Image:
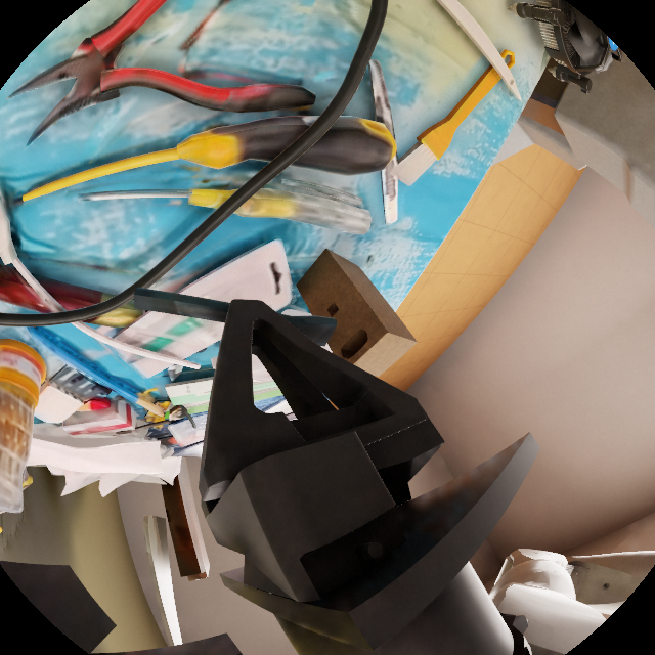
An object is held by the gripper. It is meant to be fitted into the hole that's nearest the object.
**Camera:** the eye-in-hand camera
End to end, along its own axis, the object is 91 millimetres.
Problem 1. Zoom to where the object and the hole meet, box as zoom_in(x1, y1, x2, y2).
zoom_in(280, 280, 400, 400)
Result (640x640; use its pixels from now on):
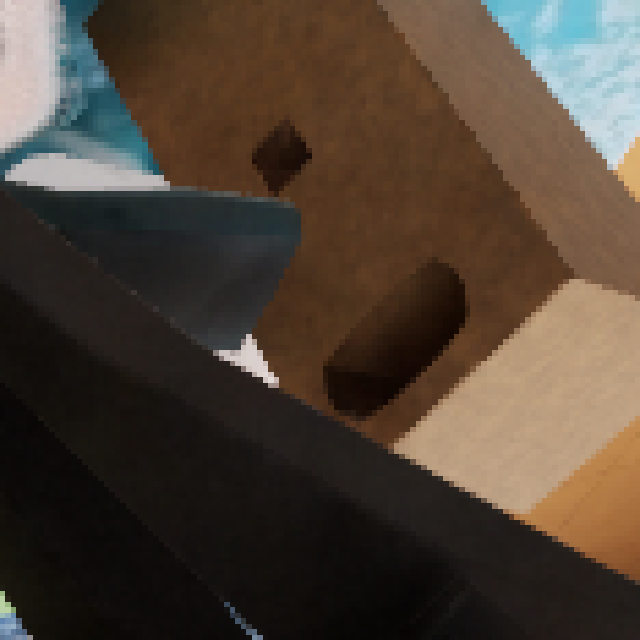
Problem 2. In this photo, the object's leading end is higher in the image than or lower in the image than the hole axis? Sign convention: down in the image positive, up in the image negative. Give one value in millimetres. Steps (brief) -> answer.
Leading end at (264,279), hole at (394,342)
Gap along the axis ≈ 24.5 mm
Pushed straight in, it lands at (419,317)
Its miss has a component of 30.7 px up in the image
Scale that way ≈ 9.55 px/mm
Offset = 30.7 / 9.55 = 3.2 mm
Final answer: -3.2
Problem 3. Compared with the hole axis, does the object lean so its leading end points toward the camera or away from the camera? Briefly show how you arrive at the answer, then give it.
If it were straight, the object would be seen about 43° from end-on
It's seen about 62° from end-on
Its back end leans 62 - 43 = 19° away from the camera, so its leading end points toward the camera
Final answer: toward
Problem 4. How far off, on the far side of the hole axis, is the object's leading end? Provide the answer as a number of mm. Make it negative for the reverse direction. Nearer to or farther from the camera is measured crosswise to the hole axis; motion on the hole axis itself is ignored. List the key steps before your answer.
Leading end at (264,279), hole at (394,342)
Gap along the axis ≈ 24.5 mm
Pushed straight in, it lands at (419,317)
Its miss has a component of 18.1 px toward the camera
Scale that way ≈ 7.62 px/mm
Offset = 18.1 / 7.62 = 2.4 mm
Final answer: -2.4
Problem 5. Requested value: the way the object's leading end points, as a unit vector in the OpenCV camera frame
[0.87, 0.15, 0.47]
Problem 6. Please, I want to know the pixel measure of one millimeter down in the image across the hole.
9.5
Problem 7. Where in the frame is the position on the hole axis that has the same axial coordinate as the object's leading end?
(238,309)
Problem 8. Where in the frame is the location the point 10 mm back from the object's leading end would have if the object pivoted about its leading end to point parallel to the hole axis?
(188,260)
